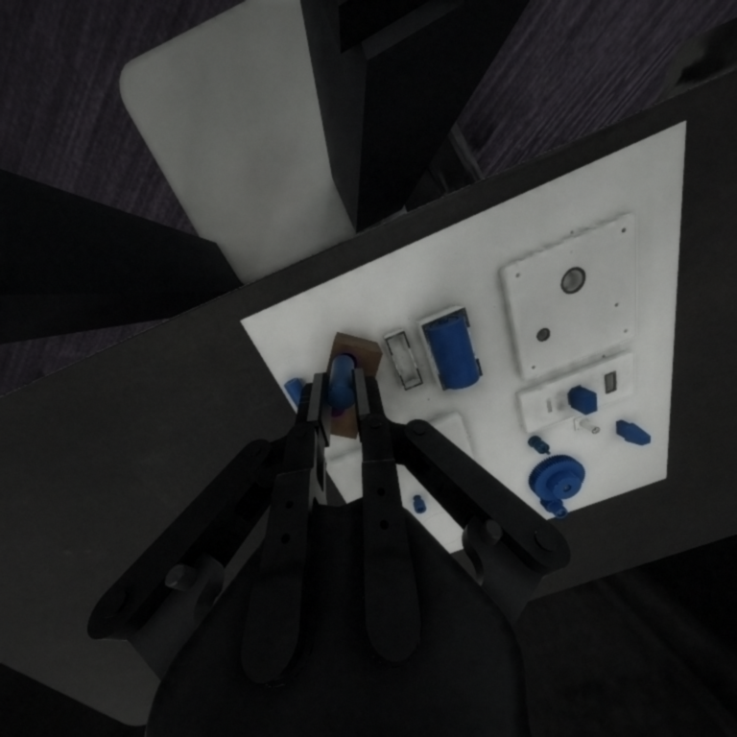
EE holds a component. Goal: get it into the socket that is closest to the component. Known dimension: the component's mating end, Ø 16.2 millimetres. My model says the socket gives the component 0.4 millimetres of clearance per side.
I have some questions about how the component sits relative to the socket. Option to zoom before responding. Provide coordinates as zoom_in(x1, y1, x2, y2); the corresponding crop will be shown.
zoom_in(290, 320, 390, 420)
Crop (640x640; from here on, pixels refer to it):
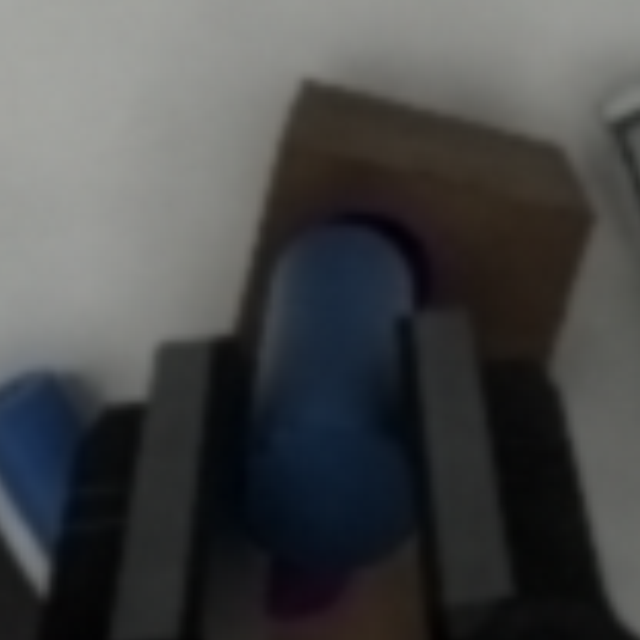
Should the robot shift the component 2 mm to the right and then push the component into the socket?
No. Tilt the component's rear end 4.6° toward the viewer, pivoting on its leading end. Then make that move, and push it straight in.
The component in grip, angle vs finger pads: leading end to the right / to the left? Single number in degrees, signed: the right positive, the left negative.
0.1
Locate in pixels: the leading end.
(342, 285)
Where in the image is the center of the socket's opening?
(363, 279)
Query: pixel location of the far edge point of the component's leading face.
(336, 346)
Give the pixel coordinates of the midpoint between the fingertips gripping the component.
(331, 446)
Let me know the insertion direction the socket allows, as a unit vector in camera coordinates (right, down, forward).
[-0.07, -0.33, 0.94]
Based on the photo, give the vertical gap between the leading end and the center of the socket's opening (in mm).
4
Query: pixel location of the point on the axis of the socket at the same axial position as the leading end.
(362, 290)
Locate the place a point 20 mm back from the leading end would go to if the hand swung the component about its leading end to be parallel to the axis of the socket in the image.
(335, 343)
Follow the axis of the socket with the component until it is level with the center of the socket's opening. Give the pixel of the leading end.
(343, 274)
